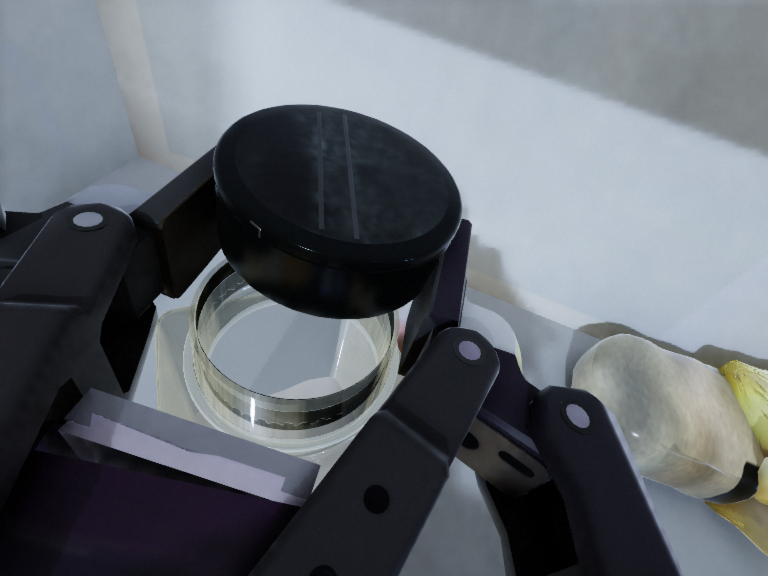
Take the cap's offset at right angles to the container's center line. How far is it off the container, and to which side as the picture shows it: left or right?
6 mm to the right

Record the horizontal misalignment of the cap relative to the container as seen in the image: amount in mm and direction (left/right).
6 mm right

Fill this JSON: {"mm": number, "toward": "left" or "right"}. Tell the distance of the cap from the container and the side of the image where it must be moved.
{"mm": 6, "toward": "left"}

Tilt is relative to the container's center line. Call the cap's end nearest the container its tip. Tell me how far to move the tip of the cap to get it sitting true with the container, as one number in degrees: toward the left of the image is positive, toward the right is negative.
-4°

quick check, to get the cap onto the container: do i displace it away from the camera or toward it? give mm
toward the camera, 19 mm

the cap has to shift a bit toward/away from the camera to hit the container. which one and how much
toward, 19 mm
